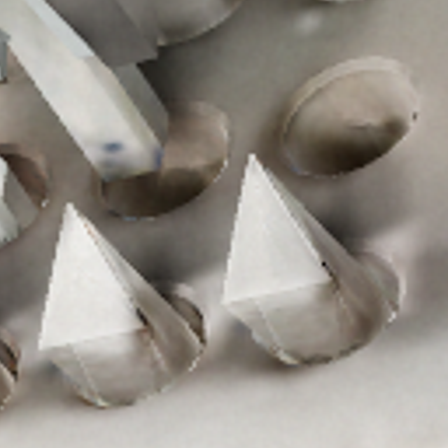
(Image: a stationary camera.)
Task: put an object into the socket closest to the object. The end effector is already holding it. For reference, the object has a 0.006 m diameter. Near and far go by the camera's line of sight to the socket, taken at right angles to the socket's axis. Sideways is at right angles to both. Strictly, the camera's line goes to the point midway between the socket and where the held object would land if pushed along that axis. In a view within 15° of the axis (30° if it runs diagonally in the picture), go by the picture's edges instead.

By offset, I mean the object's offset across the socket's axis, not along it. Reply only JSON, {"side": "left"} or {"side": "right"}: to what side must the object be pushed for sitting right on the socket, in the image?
{"side": "right"}

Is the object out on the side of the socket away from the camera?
Yes

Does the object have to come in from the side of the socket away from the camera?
Yes

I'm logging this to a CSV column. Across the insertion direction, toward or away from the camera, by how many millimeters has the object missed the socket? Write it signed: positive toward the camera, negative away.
-2.5
